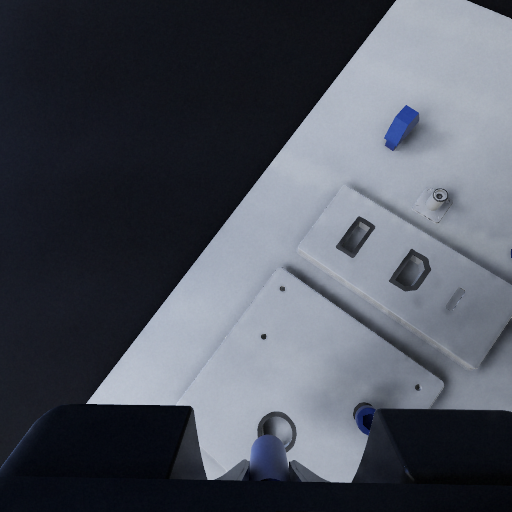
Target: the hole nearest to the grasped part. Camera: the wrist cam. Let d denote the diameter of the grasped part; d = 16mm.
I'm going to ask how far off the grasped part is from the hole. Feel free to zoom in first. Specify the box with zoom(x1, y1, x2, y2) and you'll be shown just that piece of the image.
zoom(230, 410, 330, 510)
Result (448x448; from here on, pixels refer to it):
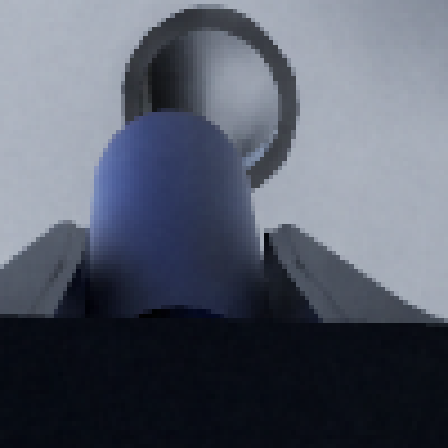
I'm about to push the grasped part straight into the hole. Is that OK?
No. Swing the grasped part's back end 8° to the left and 4° toward the top of the picture, pivoting on its leading end. Move the grasped part 0.6 mm toward the top of the picture. Then push it straight in.
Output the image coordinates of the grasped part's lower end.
(171, 192)
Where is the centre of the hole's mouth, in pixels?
(209, 104)
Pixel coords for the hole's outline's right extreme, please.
(280, 106)
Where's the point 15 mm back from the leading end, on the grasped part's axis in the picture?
(173, 248)
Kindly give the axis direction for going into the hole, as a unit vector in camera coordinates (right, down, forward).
[0.16, 0.23, 0.96]
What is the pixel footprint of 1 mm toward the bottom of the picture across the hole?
8.8
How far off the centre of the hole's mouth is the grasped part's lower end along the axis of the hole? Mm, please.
Hard to tell from nearly end-on: probably 19 to 43 mm. A side view would help.
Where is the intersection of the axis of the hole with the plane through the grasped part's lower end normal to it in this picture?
(171, 185)
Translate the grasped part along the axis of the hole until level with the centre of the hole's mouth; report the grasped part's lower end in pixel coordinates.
(209, 109)
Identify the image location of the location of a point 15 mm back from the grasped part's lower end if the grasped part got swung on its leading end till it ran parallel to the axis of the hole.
(150, 237)
